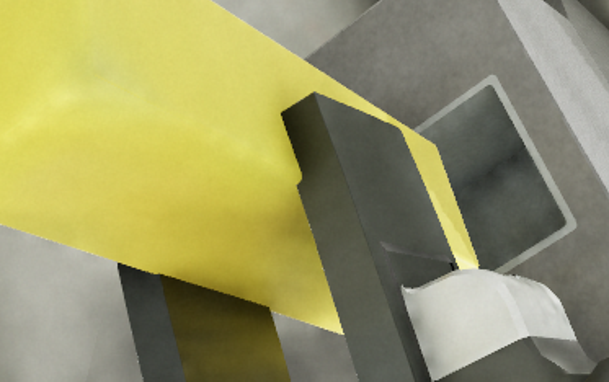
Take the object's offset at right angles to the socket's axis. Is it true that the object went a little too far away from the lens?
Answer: Yes
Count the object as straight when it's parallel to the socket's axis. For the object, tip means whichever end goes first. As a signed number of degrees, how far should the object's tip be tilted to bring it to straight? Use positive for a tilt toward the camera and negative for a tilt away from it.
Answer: -4°
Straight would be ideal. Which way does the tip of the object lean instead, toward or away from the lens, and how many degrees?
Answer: Toward the lens, 4°
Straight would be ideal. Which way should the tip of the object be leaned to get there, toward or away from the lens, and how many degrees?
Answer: Away from the lens, 4°
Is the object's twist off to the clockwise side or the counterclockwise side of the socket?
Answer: clockwise
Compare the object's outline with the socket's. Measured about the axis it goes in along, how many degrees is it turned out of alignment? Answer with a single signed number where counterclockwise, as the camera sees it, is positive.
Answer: -3 degrees
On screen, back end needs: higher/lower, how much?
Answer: Lower, 8°
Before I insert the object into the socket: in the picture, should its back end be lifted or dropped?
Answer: Dropped
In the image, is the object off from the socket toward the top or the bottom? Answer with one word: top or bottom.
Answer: bottom
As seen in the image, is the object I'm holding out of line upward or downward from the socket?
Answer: downward
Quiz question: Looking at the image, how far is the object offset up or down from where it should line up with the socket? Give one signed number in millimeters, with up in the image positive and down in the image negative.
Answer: -9.5 mm
